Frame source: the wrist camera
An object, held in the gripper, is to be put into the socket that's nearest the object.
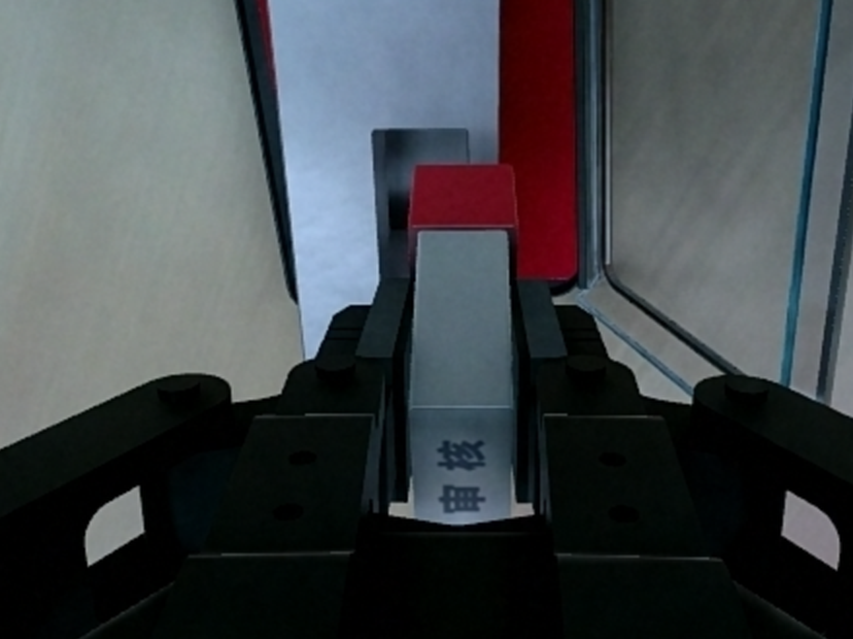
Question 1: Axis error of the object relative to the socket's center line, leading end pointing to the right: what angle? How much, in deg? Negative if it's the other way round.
1
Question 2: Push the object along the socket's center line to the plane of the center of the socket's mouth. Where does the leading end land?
(463,216)
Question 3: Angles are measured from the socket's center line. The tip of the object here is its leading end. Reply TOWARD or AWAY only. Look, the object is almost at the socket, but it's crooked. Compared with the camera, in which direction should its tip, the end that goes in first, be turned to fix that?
AWAY
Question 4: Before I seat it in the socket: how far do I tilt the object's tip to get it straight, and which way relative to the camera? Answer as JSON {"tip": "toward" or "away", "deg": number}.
{"tip": "away", "deg": 6}
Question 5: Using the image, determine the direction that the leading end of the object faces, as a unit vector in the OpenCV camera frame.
[0.02, -0.55, 0.83]
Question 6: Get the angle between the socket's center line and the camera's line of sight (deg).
25°
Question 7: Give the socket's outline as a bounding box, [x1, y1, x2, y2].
[370, 127, 469, 294]
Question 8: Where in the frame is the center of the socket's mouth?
(422,215)
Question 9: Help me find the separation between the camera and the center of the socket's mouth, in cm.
19.5 cm
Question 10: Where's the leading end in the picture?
(464,247)
